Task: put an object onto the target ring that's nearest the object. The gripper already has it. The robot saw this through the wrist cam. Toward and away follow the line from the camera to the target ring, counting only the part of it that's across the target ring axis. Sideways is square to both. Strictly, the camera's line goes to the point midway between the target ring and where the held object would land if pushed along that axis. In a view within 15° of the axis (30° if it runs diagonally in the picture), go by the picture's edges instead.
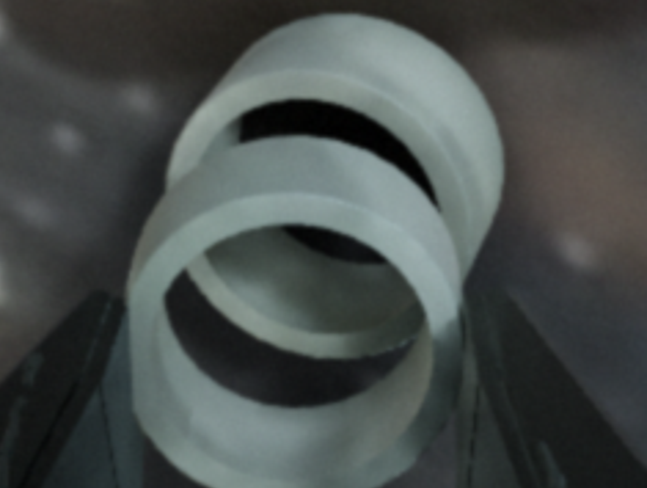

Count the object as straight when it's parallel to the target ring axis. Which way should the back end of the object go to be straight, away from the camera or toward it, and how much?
Away from the camera, 10 degrees.

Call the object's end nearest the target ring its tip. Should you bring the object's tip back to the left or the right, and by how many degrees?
The right, 11°

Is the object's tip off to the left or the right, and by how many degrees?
The left, 11°

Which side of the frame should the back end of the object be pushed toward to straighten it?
Left

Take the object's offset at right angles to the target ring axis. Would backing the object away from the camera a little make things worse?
Yes

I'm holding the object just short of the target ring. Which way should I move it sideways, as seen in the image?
Left.

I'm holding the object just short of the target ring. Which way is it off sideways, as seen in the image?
Right.

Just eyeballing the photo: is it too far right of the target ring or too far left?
It's too far right.
